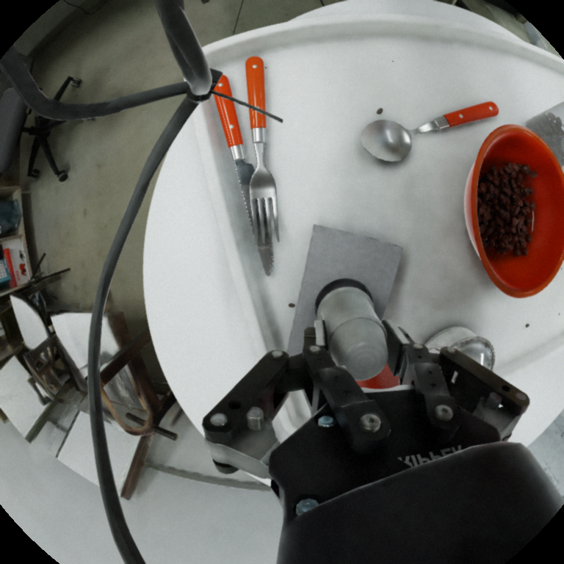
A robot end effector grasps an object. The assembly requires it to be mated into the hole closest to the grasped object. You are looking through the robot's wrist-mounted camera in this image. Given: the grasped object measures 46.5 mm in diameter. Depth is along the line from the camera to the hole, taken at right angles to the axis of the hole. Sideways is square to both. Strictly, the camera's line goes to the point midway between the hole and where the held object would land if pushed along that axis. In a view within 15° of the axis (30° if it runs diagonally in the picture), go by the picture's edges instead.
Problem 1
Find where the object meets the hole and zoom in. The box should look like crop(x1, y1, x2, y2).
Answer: crop(270, 250, 420, 400)
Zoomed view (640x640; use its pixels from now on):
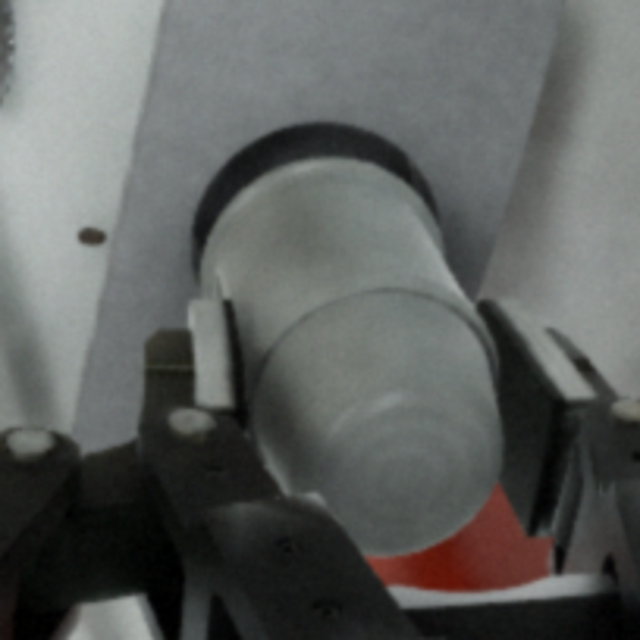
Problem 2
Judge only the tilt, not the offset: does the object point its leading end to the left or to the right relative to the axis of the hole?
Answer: left
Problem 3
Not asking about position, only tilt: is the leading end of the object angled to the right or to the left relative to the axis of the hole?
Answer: left
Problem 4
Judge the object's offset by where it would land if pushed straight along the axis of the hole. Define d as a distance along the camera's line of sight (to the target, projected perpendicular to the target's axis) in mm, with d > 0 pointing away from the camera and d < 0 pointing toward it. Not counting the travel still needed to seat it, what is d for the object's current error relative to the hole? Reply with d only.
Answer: 5
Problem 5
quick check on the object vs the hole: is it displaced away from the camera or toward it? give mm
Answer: away from the camera, 5 mm
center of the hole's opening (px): (317, 245)
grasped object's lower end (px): (322, 273)
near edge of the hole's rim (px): (277, 130)
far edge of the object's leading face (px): (355, 375)
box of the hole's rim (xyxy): [190, 122, 440, 358]
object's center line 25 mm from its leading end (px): (345, 329)
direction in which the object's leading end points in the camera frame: [0.09, -0.25, 0.96]
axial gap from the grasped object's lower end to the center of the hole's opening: 3 mm
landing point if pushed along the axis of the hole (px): (320, 267)
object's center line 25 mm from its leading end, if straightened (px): (341, 331)
